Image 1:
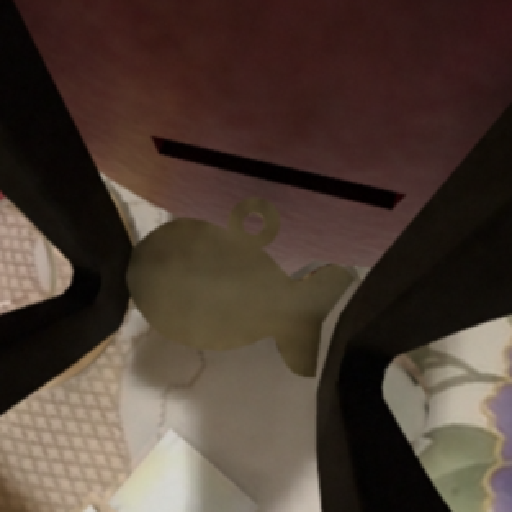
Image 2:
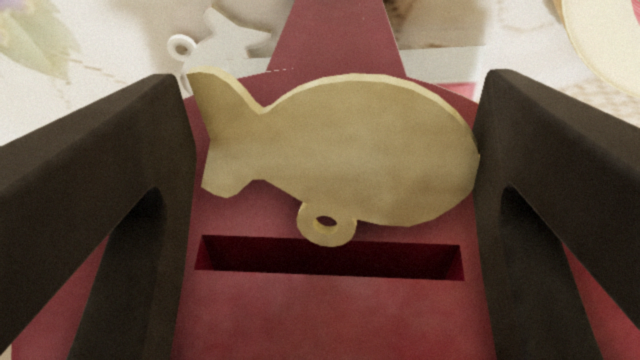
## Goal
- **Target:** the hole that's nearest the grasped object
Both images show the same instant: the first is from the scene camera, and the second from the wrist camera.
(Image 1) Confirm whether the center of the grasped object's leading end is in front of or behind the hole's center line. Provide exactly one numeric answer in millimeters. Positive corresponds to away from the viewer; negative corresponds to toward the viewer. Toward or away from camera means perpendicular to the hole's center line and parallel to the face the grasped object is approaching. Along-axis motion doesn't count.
-0.3

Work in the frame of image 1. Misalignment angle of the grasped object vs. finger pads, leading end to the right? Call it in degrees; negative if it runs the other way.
2

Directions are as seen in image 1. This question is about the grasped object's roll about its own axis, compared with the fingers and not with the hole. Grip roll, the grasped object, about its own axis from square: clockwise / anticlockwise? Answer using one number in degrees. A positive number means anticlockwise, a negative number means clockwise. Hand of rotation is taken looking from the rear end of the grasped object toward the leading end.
-10

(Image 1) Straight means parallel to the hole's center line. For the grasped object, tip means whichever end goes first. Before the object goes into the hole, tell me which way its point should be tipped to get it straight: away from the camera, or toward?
Away

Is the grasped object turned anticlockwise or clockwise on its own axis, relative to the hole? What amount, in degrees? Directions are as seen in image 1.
9° clockwise
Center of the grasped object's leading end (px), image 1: (261, 198)
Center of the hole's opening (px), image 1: (267, 171)
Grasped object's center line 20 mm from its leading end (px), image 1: (228, 303)
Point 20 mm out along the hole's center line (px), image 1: (232, 273)
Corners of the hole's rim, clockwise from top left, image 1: (150, 135), (406, 194), (391, 210), (159, 154)
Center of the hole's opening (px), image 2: (329, 257)
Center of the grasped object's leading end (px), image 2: (325, 242)
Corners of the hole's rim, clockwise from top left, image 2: (201, 234), (459, 244), (464, 281), (193, 269)
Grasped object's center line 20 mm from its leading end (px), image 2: (328, 140)
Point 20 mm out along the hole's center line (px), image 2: (331, 186)
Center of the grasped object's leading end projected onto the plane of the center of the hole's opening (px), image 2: (325, 258)
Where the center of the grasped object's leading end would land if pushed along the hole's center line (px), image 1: (270, 171)
